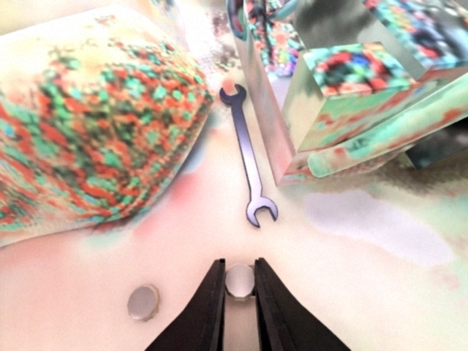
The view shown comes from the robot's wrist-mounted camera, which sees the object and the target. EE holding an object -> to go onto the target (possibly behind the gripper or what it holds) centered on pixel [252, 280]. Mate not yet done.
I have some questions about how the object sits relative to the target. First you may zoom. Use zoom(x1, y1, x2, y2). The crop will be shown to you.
zoom(190, 230, 290, 330)
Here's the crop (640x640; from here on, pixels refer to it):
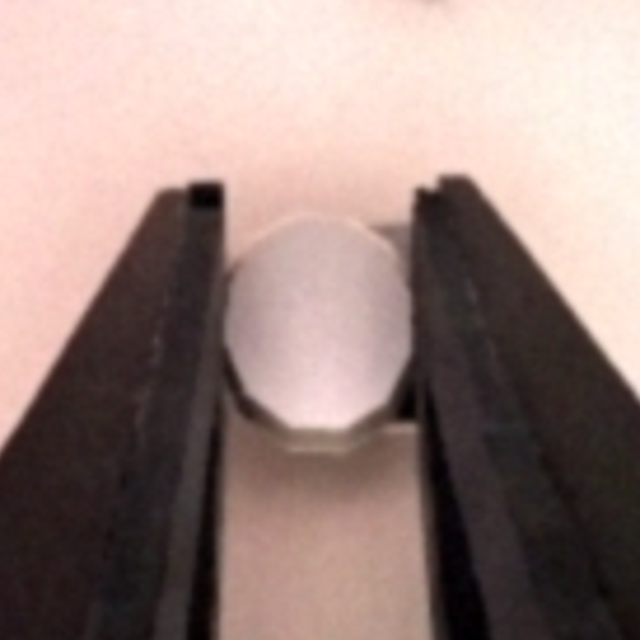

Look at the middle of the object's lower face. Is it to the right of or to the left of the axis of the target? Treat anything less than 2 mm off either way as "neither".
Left

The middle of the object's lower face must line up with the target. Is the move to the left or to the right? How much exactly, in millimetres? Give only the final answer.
6.9 mm right

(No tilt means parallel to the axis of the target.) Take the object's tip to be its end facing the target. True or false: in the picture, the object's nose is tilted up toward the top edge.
False

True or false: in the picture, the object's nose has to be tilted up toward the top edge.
True

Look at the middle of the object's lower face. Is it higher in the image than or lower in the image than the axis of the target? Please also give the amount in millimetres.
0.6 mm lower

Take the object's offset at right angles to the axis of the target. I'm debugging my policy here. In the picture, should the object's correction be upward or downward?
Upward
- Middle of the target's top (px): (398, 319)
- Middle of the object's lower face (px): (318, 336)
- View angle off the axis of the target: 8°

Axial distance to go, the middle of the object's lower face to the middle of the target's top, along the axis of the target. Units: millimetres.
Unclear from nearly end-on: probably 3 to 15 mm. A side view would settle it.
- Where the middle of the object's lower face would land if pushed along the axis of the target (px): (316, 328)
